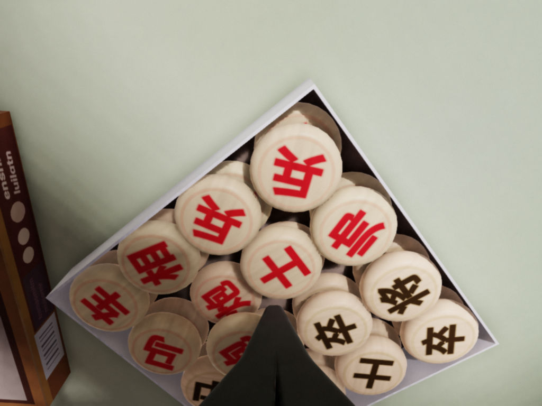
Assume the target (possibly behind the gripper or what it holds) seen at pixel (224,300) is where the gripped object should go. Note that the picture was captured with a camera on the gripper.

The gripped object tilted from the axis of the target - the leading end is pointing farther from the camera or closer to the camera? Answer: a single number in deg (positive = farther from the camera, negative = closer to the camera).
-1
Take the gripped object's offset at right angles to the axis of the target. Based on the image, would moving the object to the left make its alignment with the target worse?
No
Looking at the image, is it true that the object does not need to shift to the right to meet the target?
Yes
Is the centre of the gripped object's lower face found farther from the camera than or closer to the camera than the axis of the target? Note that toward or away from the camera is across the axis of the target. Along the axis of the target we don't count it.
Farther
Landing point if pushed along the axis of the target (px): (248, 320)
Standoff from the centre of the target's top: 8.7 mm
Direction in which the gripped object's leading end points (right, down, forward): [0.02, -0.42, 0.91]
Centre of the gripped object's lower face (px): (246, 337)
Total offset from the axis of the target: 12.3 mm
